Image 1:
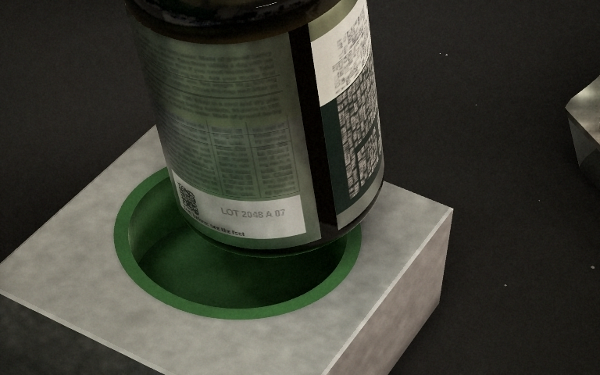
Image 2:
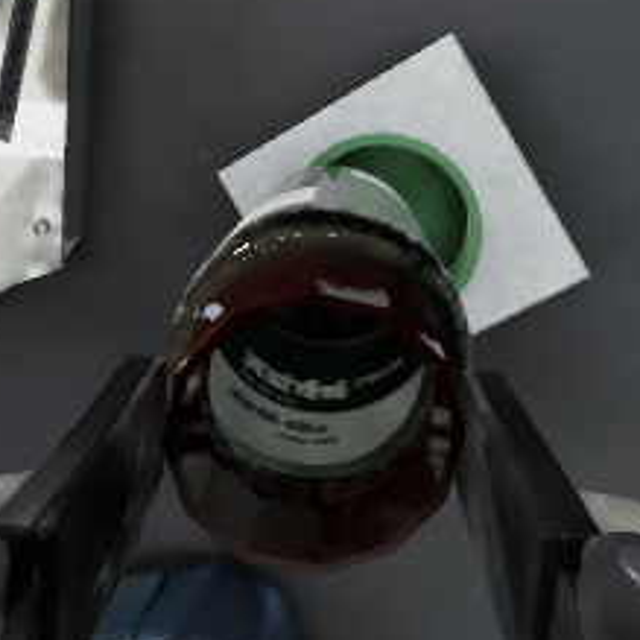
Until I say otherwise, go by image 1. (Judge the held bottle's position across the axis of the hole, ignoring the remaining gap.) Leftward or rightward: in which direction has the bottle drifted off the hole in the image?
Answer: Rightward
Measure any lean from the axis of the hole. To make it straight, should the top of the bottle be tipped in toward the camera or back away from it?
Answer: It should be tipped 3.7 degrees back away from the camera.
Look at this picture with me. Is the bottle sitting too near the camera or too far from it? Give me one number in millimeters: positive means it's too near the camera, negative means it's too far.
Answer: -13.9 mm
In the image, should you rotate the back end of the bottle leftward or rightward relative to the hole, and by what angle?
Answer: Rightward, 9.2°
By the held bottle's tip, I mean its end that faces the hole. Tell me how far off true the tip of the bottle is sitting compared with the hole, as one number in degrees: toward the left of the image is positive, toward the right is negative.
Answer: -9.2°
